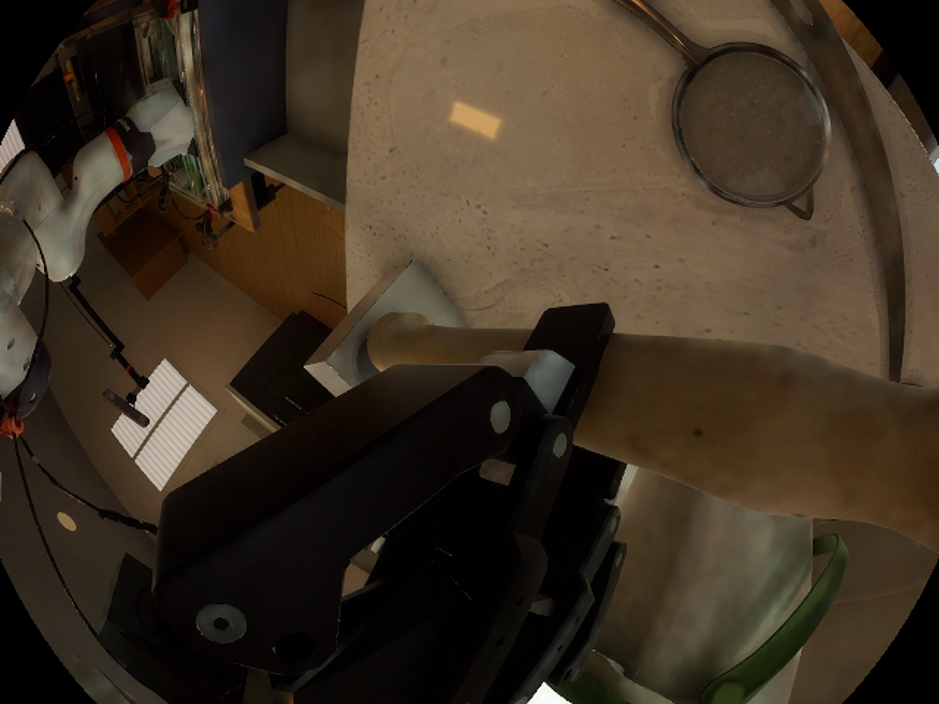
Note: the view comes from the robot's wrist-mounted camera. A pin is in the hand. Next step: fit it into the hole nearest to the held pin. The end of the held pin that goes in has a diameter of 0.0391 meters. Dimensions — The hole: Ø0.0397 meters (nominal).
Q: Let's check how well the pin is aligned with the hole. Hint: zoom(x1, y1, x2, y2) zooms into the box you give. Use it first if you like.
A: zoom(270, 210, 510, 450)
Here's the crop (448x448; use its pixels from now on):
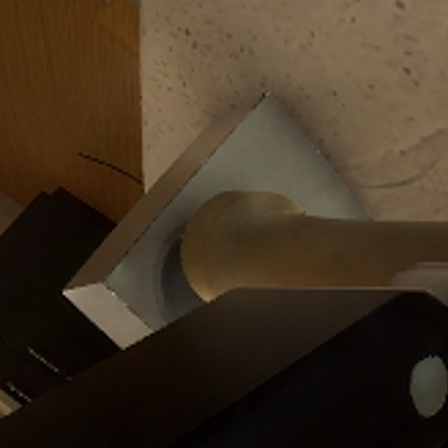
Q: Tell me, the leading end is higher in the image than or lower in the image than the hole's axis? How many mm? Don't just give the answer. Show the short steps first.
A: Leading end at (233, 248), hole at (210, 282)
Gap along the axis ≈ 23.0 mm
Pushed straight in, it lands at (199, 256)
Its miss has a component of 27.0 px toward the top of the picture
Scale that way ≈ 2.81 px/mm
Offset = 27.0 / 2.81 = 9.6 mm
Answer: 9.6 mm higher
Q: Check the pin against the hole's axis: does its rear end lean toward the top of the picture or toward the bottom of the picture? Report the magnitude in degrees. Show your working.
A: Leading end at (233, 248)
50 mm back along its center line: (312, 267)
If it were straight, that would be at (332, 226)
The difference has a component of 36.5 px toward the bottom of the picture
At about 3.77 px/mm, that's 36.5 / 3.77 = 9.7 mm
Its rear end leans asin(9.7 / 50) = 11° that way, so its leading end points toward the top of the picture
Answer: 11 degrees down
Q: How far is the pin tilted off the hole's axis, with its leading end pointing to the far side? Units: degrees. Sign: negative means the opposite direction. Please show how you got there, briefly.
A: Leading end at (233, 248)
50 mm back along its center line: (312, 267)
If it were straight, that would be at (332, 226)
The difference has a component of 23.7 px to the near side
At about 2.86 px/mm, that's 23.7 / 2.86 = 8.3 mm
Its rear end leans asin(8.3 / 50) = 10° that way, so its leading end points to the far side
Answer: 10
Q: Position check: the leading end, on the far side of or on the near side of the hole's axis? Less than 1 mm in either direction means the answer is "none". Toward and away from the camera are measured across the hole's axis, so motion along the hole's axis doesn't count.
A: Near side
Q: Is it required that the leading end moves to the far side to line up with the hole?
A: Yes
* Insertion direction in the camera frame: [-0.69, 0.10, 0.71]
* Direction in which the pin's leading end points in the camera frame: [-0.59, -0.12, 0.80]
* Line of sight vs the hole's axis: 30 degrees
